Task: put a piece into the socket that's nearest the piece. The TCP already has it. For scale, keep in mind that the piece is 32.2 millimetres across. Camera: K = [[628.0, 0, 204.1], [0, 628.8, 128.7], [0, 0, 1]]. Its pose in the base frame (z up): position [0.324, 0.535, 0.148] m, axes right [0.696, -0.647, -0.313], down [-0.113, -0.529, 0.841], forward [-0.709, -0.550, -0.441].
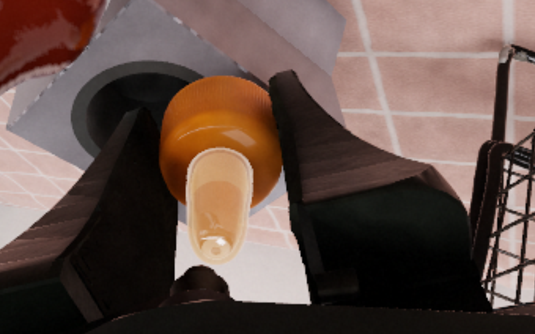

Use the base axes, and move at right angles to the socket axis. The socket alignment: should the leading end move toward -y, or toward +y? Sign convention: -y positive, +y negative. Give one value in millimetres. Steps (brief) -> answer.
Move to the right ≈ -19.7 mm, along [0.68, -0.65, -0.35]
Move further from the camera ≈ 5.8 mm, along [-0.57, -0.76, 0.30]
y: -19.7 × -0.65 + 5.8 × -0.76 = 8.4 mm
So: -8.4
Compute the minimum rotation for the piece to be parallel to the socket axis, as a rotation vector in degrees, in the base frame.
[12, -6, -6]
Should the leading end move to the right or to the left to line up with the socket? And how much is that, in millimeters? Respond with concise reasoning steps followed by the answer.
Leading end at [222, 129], socket at [150, 123]
Gap along the axis ≈ 9.4 mm
Pushed straight in, it lands at [220, 105]
Its miss has a component of 70.0 px to the right
Scale that way ≈ 3.56 px/mm
Offset = 70.0 / 3.56 = 19.7 mm
So: left, 19.7 mm
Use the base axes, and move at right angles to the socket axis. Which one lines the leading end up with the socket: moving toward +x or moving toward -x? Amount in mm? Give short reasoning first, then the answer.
Move to the right ≈ -19.7 mm, along [0.68, -0.65, -0.35]
Move further from the camera ≈ 5.8 mm, along [-0.57, -0.76, 0.30]
x: -19.7 × 0.68 + 5.8 × -0.57 = -16.7 mm
So: -x, 16.7 mm
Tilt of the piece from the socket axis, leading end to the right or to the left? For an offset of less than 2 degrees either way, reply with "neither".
right
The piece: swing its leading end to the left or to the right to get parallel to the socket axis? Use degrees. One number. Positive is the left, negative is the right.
4
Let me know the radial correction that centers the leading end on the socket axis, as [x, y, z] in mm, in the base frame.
[-16.6, 8.3, 8.7]
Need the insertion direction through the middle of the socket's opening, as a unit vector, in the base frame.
[-0.46, 0.00, -0.89]
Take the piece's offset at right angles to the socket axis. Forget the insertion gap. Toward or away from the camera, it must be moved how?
Away from the camera
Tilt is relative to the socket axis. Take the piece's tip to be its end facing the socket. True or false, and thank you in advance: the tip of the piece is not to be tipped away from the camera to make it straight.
True
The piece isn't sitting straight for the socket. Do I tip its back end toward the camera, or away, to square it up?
Away
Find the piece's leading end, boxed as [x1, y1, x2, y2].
[162, 74, 282, 179]
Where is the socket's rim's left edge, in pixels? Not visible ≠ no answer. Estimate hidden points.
[86, 125]
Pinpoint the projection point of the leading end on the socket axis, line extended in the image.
[150, 146]
